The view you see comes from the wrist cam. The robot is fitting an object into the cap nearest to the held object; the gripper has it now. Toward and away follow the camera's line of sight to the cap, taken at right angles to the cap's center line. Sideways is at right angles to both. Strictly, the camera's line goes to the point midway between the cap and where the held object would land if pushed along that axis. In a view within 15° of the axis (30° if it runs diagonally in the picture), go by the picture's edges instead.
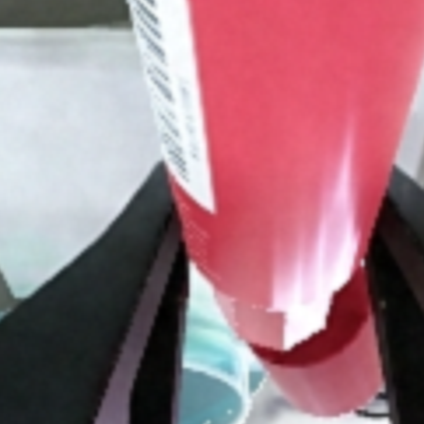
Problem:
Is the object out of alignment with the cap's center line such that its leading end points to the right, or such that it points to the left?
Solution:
Left
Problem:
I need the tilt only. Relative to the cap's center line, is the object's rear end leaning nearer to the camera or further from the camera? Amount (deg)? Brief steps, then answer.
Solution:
Leading end at x=275, y=291
50 mm back along its center line: x=278, y=185
If it were straight, that would be at x=204, y=160
The difference has a component of 47.6 px nearer to the camera
At about 4.15 px/mm, that's 47.6 / 4.15 = 11.5 mm
Its rear end leans asin(11.5 / 50) = 13° that way, so its leading end points further from the camera
=> Nearer, 13°
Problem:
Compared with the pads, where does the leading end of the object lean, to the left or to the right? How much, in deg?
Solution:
0°
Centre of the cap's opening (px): x=303, y=299
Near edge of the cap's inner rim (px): x=331, y=354
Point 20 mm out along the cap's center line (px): x=282, y=257
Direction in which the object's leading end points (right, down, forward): [-0.06, 0.54, 0.84]
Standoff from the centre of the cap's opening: 5.4 mm
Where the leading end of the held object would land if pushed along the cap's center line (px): x=280, y=302
